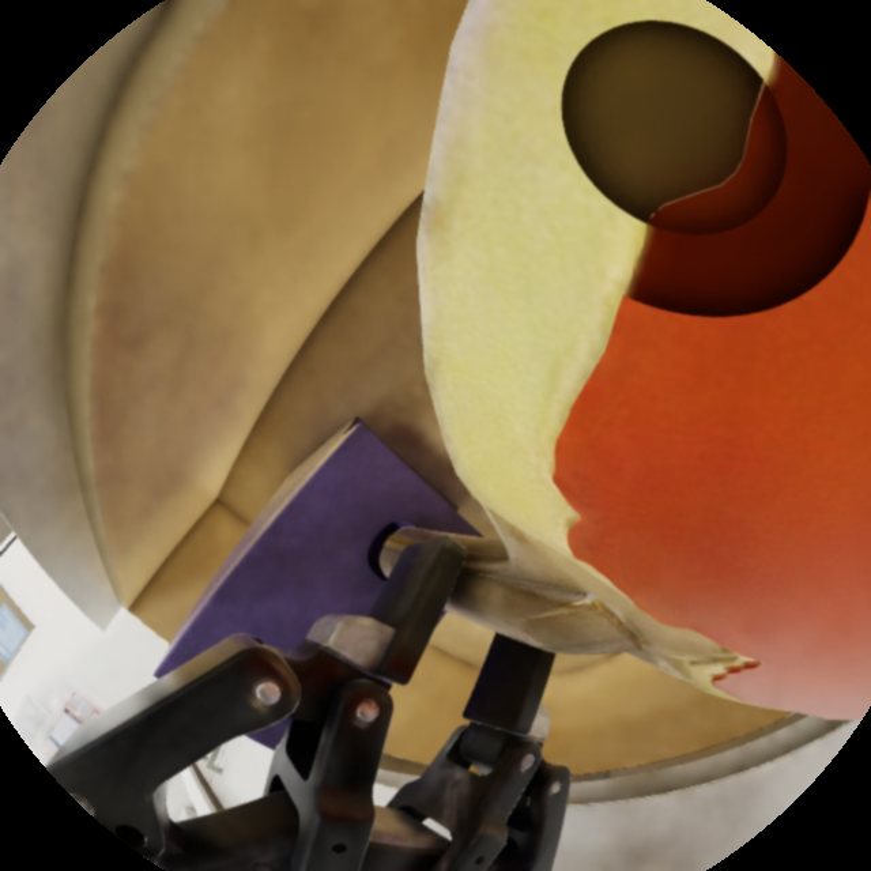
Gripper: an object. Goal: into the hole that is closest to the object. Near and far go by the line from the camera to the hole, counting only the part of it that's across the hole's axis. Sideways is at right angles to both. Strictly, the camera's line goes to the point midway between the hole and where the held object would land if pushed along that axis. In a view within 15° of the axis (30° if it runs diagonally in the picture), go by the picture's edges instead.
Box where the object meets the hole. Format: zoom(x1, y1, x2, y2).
zoom(250, 350, 690, 790)
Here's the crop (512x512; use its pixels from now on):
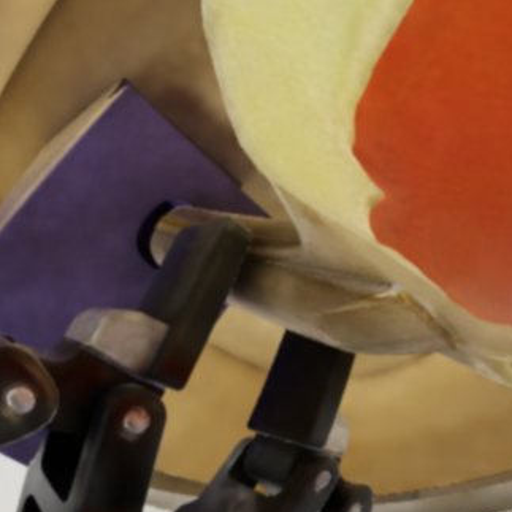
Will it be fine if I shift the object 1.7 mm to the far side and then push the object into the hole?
Yes. It's already straight, so go ahead.
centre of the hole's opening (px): [181, 244]
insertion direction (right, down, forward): [-0.45, 0.16, 0.88]
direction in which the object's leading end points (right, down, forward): [-0.46, 0.18, 0.87]
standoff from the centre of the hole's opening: 13.8 mm
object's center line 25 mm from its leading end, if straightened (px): [224, 261]
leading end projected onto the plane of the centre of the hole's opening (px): [178, 242]
